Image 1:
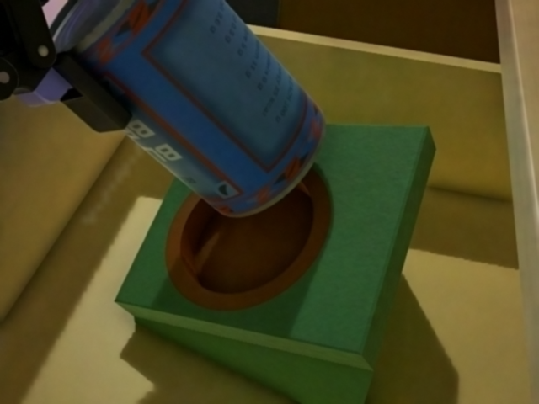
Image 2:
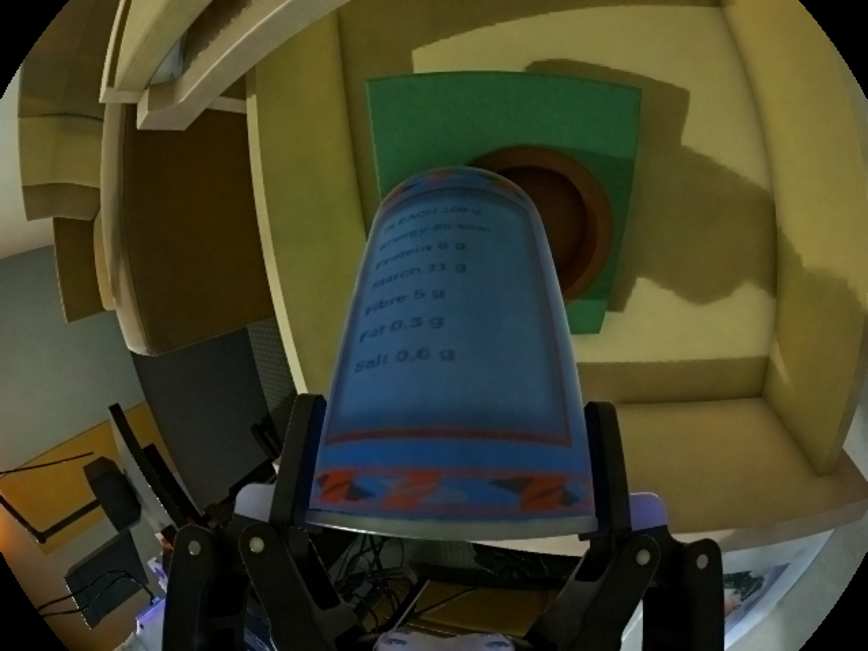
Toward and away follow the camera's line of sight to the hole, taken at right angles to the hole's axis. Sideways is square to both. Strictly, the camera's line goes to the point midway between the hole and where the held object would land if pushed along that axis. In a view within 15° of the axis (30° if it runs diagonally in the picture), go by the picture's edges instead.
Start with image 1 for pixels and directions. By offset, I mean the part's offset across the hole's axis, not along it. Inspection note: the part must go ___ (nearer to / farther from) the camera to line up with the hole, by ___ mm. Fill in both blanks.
Nearer to, 15.8 mm
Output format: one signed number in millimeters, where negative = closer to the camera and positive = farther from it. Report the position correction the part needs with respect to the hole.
-15.8
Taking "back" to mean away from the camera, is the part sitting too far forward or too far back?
too far back
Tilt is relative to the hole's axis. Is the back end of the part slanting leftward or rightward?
It slants leftward.
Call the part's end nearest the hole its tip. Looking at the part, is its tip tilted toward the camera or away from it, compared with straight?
toward
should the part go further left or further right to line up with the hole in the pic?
further left
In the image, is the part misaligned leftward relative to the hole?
No
